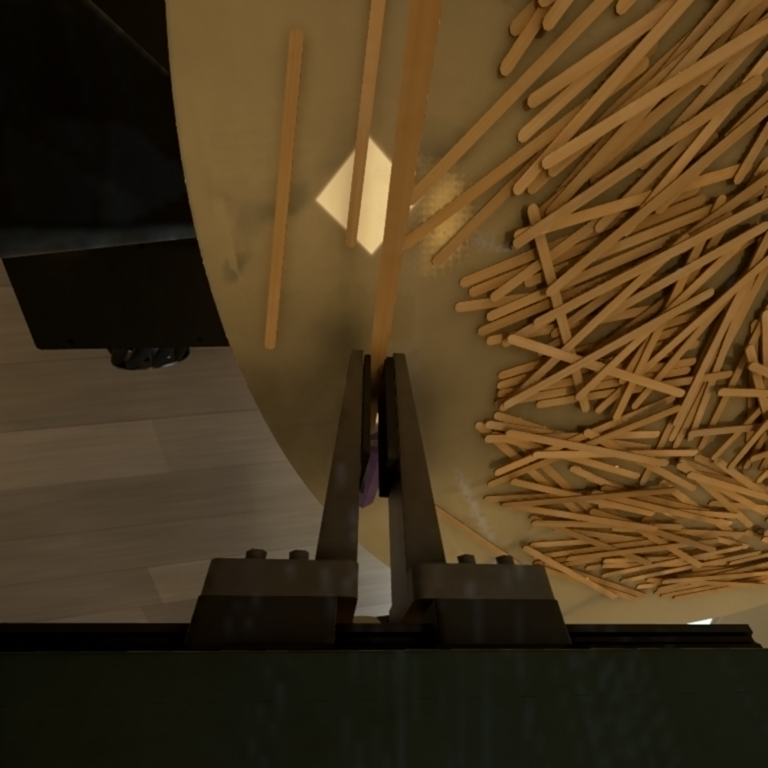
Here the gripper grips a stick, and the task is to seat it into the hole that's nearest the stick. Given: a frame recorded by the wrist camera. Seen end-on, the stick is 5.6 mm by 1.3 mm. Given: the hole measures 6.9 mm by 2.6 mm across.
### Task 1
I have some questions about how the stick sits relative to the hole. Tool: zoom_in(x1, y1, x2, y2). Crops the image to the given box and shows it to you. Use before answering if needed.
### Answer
zoom_in(310, 370, 410, 470)
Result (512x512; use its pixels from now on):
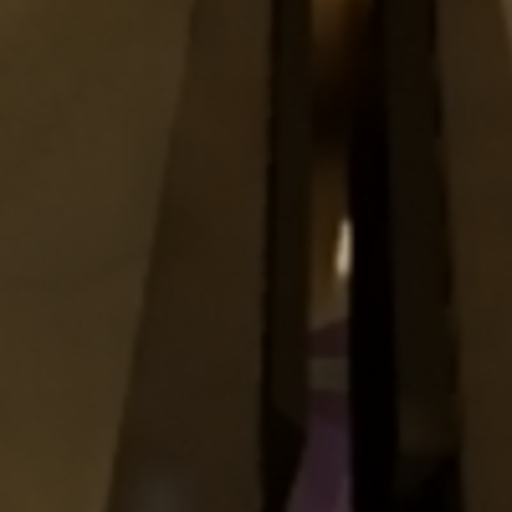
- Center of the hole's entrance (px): [352, 375]
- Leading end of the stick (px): [297, 304]
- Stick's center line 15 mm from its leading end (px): [313, 183]
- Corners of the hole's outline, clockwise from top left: [312, 360], [390, 365], [392, 390], [313, 386]
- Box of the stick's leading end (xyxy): [268, 292, 325, 316]
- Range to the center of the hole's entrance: 16.1 cm
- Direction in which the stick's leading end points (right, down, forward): [-0.12, 0.70, 0.70]
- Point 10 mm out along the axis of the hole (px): [373, 305]
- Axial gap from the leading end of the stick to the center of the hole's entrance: 11 mm
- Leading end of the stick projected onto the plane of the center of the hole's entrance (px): [277, 382]
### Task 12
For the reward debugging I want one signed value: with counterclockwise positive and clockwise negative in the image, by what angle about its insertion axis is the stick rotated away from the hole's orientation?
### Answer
-15°
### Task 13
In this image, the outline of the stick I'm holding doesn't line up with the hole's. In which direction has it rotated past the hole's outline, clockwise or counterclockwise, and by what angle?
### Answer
Clockwise, 15°.
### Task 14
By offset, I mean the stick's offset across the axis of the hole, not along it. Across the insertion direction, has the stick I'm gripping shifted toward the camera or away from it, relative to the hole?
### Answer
It has shifted toward the camera.
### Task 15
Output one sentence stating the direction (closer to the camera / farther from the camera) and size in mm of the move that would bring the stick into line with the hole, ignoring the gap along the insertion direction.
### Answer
Move it 3 mm farther from the camera.
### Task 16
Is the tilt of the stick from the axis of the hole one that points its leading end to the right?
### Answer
Yes
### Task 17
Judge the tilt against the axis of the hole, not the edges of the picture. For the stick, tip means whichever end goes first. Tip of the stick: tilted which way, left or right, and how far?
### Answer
4° to the right
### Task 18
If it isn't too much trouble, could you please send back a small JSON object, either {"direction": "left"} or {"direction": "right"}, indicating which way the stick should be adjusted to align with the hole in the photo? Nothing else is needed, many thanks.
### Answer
{"direction": "right"}
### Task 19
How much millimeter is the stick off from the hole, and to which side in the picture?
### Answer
6 mm to the left
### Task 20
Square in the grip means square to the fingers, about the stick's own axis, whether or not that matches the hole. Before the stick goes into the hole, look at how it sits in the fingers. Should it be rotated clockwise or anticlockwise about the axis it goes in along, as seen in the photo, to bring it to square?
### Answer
It should be rotated anticlockwise.
